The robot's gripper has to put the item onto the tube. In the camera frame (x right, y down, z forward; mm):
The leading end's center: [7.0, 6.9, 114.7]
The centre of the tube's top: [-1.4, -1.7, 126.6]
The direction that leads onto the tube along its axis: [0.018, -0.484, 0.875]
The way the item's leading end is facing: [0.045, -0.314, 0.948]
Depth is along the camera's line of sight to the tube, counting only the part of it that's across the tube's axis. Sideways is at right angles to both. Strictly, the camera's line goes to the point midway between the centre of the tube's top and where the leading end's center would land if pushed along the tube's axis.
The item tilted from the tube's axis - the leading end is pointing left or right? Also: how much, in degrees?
right, 1.4°

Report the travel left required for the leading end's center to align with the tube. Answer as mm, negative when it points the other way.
8.7

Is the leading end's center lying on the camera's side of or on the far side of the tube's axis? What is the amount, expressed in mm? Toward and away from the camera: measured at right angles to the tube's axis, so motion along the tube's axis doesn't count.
far side, 1.9 mm

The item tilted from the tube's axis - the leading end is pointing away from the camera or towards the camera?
away
